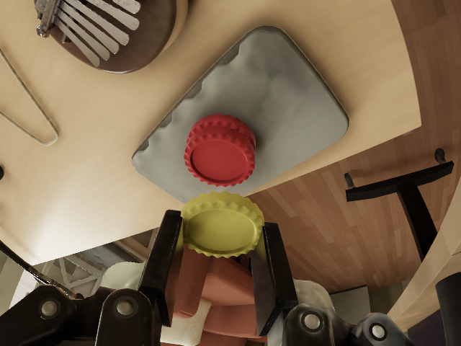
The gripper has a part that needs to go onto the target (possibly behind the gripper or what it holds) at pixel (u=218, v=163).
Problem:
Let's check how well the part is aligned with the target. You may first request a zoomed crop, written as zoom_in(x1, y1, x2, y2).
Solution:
zoom_in(100, 50, 310, 260)
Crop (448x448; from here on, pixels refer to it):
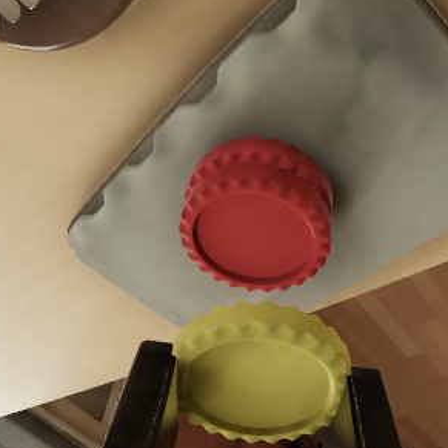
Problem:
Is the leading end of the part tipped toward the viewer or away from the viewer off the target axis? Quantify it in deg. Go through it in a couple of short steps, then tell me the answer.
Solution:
Leading end at (259, 367)
10 mm back along its center line: (256, 412)
If it were straight, that would be at (252, 416)
The difference has a component of 4.4 px toward the viewer
At about 2.71 px/mm, that's 4.4 / 2.71 = 1.6 mm
Its rear end leans asin(1.6 / 10) = 9° that way, so its leading end points away from the viewer
Answer: 9 deg away
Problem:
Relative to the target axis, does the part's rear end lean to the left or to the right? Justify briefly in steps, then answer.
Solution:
Leading end at (259, 367)
10 mm back along its center line: (256, 412)
If it were straight, that would be at (252, 416)
The difference has a component of 3.7 px to the right
At about 6.08 px/mm, that's 3.7 / 6.08 = 0.6 mm
Its rear end leans asin(0.6 / 10) = 3° that way, so its leading end points to the left
Answer: right
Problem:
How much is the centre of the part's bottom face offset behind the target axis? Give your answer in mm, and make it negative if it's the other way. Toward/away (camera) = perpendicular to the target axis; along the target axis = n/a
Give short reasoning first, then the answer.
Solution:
Leading end at (259, 367), target at (253, 242)
Gap along the axis ≈ 27.5 mm
Pushed straight on, it lands at (276, 258)
Its miss has a component of 11.4 px away from the viewer
Scale that way ≈ 3.39 px/mm
Offset = 11.4 / 3.39 = 3.4 mm
Answer: 3.4
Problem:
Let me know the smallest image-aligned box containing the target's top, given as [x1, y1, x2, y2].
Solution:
[178, 179, 330, 293]
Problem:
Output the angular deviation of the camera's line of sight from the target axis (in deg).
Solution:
44
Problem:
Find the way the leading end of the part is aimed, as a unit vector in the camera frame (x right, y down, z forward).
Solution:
[0.02, -0.60, 0.80]
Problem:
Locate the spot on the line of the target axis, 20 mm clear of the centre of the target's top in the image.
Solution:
(238, 318)
